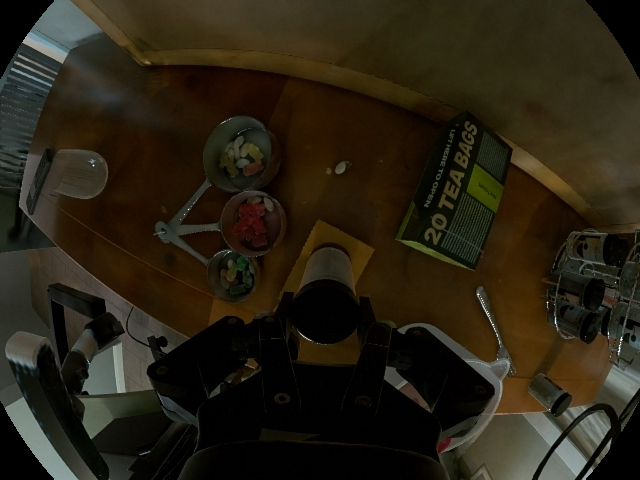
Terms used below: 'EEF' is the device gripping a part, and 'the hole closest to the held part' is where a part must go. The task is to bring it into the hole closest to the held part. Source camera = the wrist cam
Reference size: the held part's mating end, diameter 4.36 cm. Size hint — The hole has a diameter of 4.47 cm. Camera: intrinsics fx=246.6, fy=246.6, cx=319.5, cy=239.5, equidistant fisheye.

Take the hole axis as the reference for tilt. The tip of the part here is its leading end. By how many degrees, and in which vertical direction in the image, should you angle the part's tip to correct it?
11° down
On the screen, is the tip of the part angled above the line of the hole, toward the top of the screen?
Yes
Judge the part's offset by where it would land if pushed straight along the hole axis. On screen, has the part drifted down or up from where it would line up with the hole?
Down
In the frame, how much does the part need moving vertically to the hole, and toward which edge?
2.4 mm, toward the top edge
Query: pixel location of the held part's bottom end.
(329,268)
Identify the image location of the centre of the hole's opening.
(329,264)
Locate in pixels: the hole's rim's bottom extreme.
(329,286)
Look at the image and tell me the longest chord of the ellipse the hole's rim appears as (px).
45
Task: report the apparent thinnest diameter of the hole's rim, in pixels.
44
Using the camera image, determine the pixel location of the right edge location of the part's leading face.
(351,268)
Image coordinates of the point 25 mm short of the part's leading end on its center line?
(328,278)
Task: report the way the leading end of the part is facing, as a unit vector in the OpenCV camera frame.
[0.06, -0.25, 0.97]
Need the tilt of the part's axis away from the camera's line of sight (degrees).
21
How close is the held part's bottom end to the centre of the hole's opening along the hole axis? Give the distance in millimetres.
Unclear from nearly end-on: roughly 0 to 19 mm. A look from the side would settle it.
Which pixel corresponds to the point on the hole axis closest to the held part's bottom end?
(329,265)
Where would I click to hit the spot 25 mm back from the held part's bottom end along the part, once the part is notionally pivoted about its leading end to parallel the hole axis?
(328,273)
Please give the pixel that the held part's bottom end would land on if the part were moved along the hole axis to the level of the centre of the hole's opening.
(329,266)
